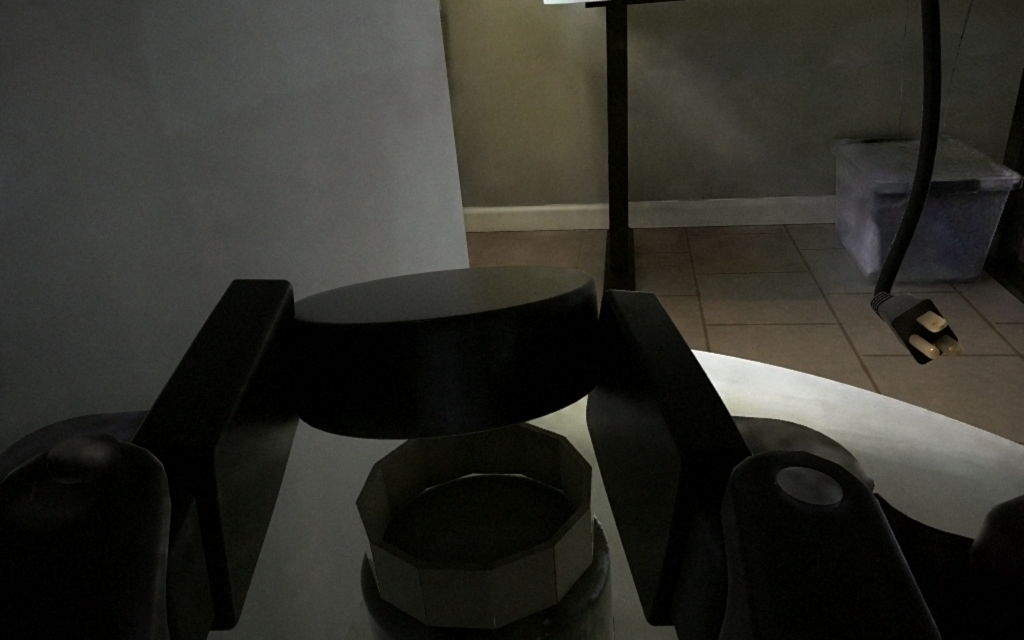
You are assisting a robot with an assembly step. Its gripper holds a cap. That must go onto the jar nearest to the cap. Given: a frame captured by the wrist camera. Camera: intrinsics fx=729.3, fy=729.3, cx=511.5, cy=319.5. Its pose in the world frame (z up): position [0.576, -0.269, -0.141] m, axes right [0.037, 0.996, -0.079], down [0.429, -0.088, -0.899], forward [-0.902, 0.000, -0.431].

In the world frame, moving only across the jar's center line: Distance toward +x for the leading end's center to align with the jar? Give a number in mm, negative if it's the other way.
-3.4
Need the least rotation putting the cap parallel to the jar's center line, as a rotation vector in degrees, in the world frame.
[-1, 14, 0]
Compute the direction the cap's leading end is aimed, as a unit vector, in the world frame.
[0.24, 0.01, -0.97]
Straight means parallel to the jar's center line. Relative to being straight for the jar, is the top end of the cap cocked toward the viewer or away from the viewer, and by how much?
Away from the viewer, 14°
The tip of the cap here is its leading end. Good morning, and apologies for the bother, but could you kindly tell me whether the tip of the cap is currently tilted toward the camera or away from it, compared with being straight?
Toward
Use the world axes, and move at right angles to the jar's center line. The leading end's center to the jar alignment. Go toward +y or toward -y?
+y
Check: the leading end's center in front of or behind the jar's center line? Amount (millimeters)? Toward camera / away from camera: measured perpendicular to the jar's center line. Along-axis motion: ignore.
3.3 mm in front
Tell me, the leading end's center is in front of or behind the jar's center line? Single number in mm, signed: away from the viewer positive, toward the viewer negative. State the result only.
-3.3
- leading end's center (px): (450, 386)
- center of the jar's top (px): (475, 484)
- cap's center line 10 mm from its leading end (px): (442, 319)
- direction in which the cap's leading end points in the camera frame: [0.10, 0.97, 0.20]
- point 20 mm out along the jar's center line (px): (461, 378)
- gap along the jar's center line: 20.8 mm
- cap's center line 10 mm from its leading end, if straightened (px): (442, 324)
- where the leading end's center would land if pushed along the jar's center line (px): (465, 499)
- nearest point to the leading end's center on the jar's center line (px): (461, 373)
